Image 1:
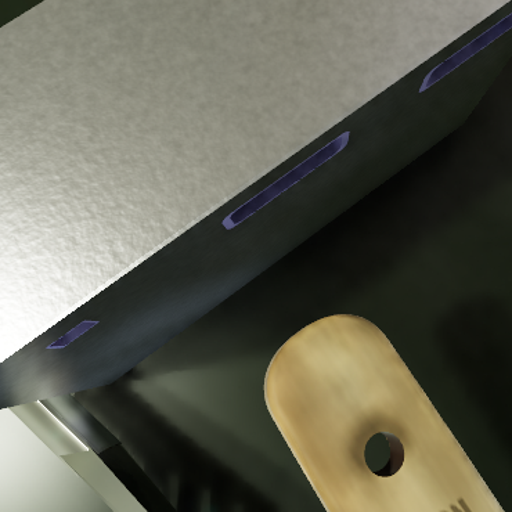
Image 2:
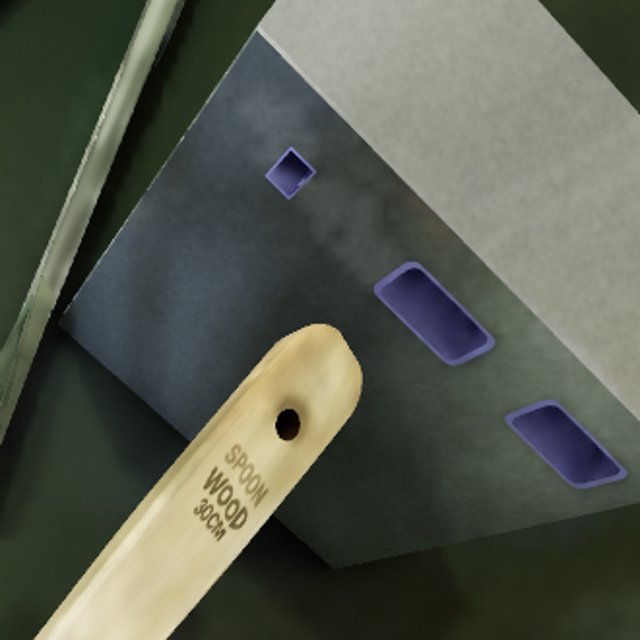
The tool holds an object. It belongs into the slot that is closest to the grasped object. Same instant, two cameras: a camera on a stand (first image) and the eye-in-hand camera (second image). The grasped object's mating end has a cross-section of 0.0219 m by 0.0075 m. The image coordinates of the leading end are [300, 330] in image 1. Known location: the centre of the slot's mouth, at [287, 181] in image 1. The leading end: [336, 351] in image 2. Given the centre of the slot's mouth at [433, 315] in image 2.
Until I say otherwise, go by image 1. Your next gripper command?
Tilt the object's back end 3° right, pivoting on its leading end. Turn it 11° counterclockwise, as seen from its back end. Shift the object 13 mm right and 1 mm away from the camera. Then slide it straight in.
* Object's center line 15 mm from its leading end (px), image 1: [353, 413]
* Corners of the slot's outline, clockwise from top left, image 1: [228, 215], [342, 134], [340, 149], [235, 225]
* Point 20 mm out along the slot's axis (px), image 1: [359, 275]
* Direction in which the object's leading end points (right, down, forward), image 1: [-0.55, -0.81, 0.19]
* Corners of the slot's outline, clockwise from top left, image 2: [376, 291], [415, 264], [492, 340], [448, 362]
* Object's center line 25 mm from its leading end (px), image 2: [261, 442]
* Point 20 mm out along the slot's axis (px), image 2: [380, 389]
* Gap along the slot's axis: 21 mm
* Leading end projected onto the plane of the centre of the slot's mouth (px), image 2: [393, 272]
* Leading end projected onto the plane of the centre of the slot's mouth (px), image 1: [224, 225]
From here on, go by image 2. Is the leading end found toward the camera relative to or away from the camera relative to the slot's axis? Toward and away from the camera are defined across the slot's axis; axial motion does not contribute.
Toward
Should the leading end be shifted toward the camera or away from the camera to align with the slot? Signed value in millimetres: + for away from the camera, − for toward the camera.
6
